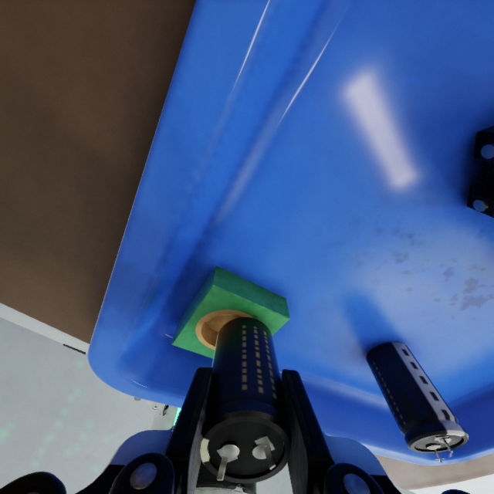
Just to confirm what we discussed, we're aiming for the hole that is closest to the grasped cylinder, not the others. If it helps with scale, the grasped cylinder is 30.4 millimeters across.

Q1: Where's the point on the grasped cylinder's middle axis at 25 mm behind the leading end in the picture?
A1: (245, 379)
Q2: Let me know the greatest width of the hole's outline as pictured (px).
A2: 55
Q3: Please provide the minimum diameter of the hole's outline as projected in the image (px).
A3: 35
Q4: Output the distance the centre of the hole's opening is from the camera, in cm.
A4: 13.5 cm
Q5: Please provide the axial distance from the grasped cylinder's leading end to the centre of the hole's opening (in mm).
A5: 7
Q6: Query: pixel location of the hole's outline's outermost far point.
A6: (228, 349)
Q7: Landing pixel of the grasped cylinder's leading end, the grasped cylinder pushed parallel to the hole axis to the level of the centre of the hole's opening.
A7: (244, 330)
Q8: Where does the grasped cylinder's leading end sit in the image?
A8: (244, 340)
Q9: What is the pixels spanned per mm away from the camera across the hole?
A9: 1.1
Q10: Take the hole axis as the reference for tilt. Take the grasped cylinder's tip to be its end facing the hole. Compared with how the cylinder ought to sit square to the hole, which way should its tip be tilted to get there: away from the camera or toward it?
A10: Toward it
